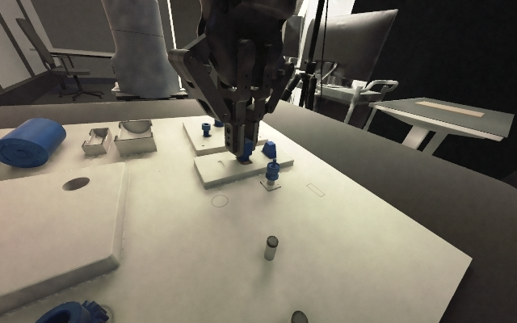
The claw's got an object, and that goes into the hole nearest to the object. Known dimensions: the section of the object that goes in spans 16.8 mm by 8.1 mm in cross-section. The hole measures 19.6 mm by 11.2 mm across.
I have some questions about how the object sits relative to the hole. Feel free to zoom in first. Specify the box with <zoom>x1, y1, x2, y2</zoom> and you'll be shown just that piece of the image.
<zoom>200, 110, 300, 210</zoom>
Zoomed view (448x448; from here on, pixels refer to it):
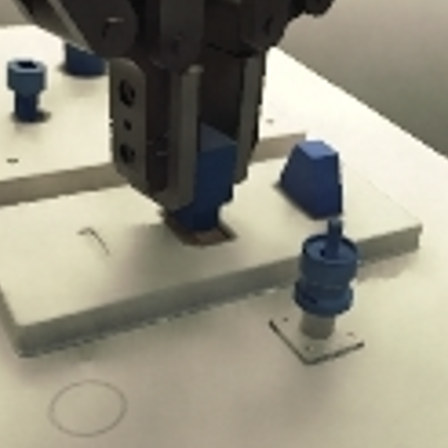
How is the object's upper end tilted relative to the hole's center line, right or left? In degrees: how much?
1° left
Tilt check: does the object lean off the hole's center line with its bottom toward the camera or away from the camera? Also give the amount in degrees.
1° toward
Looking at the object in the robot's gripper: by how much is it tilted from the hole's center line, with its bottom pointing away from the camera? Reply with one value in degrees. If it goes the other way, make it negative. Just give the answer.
-1
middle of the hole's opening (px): (194, 222)
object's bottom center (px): (189, 218)
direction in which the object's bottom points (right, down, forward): [-0.09, 0.85, 0.53]
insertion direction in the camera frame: [-0.10, 0.84, 0.54]
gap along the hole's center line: 0.7 mm
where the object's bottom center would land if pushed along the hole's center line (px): (189, 220)
